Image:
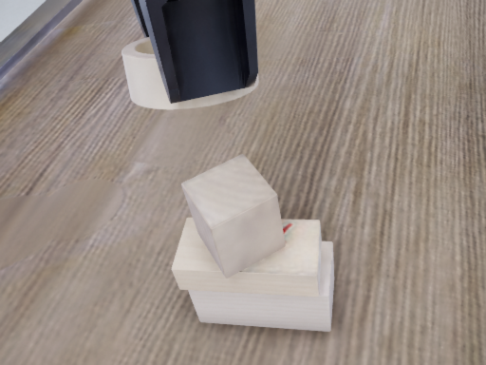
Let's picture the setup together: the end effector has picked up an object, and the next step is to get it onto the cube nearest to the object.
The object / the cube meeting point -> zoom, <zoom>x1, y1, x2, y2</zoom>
<zoom>100, 0, 390, 290</zoom>
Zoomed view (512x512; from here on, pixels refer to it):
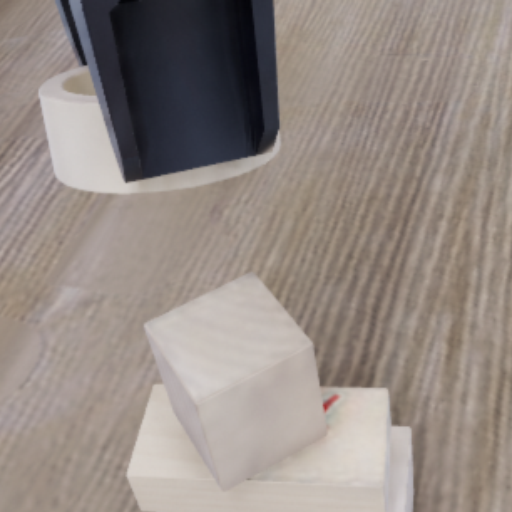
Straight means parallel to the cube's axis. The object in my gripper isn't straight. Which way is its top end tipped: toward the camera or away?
Away from the camera.
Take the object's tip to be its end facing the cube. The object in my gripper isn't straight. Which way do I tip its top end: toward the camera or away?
Toward the camera.
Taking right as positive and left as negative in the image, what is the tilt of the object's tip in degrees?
-7°
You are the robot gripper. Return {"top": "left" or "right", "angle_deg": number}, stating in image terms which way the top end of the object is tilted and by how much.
{"top": "right", "angle_deg": 7}
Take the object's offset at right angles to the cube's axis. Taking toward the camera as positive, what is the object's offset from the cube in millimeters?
-1.1 mm
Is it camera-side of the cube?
No.
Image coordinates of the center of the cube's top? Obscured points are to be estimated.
(225, 332)
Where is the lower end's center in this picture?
(168, 156)
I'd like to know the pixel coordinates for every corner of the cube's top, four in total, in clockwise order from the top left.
(140, 321), (252, 268), (317, 344), (194, 405)
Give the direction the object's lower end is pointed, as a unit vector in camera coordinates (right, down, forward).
[0.10, 0.89, 0.44]
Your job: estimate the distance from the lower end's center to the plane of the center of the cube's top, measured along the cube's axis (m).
0.0456
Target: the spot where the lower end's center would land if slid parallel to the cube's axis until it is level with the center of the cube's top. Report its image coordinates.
(215, 331)
